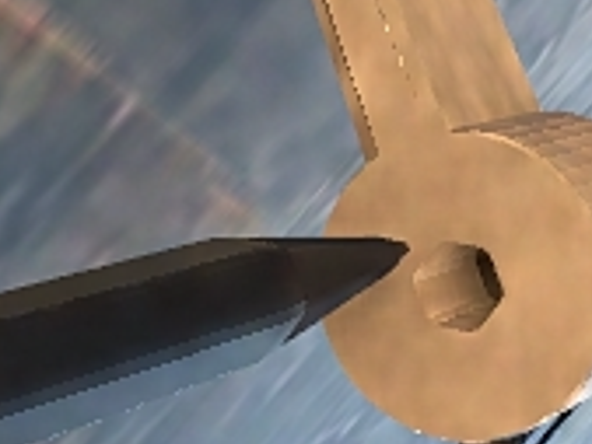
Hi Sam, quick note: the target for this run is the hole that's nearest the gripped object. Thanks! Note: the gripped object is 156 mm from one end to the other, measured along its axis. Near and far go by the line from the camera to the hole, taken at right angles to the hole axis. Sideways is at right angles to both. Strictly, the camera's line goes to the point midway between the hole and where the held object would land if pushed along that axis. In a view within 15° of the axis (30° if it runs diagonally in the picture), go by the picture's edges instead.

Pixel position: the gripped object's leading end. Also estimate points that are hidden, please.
(402, 248)

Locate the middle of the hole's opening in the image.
(458, 286)

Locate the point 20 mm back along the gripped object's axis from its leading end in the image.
(254, 294)

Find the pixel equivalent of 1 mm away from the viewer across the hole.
14.5

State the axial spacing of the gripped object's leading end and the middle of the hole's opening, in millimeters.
2

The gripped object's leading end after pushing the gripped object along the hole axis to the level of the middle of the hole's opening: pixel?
(416, 244)

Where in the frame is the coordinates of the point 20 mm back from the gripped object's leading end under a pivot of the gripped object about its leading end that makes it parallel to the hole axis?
(275, 289)

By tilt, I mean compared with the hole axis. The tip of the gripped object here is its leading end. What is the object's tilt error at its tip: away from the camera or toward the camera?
The tip is off by 4° toward the camera.

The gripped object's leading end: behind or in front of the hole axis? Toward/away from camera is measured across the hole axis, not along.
Behind
